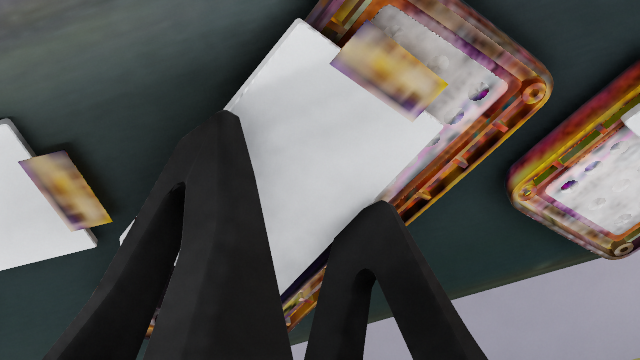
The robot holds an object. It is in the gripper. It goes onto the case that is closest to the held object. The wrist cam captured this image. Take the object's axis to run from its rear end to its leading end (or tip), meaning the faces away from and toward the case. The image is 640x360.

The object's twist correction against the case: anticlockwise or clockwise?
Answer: The twist correction is anticlockwise.
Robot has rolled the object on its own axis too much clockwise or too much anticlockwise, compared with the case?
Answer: clockwise
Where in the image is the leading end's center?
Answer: [282, 178]
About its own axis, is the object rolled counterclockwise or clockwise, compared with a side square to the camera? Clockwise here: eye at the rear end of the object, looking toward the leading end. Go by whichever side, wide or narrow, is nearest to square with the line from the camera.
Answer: Counterclockwise
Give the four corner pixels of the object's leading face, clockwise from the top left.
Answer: [297, 15], [440, 121], [271, 295], [118, 238]
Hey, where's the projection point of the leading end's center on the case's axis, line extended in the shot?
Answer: [298, 238]
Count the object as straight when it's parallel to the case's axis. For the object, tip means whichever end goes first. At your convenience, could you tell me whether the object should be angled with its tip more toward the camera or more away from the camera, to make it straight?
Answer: Toward
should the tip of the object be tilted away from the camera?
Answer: no
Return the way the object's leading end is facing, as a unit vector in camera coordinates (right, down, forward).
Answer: [-0.28, -0.60, 0.75]
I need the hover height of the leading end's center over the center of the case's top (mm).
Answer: 6.9 mm
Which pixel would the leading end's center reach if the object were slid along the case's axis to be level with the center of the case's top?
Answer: [279, 156]
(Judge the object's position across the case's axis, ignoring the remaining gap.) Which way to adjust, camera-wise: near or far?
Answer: Far.
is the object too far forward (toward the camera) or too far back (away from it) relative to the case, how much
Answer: too far forward, 19.8 mm
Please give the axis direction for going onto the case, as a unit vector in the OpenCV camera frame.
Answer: [-0.14, -0.69, 0.71]
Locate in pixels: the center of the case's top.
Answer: [295, 216]
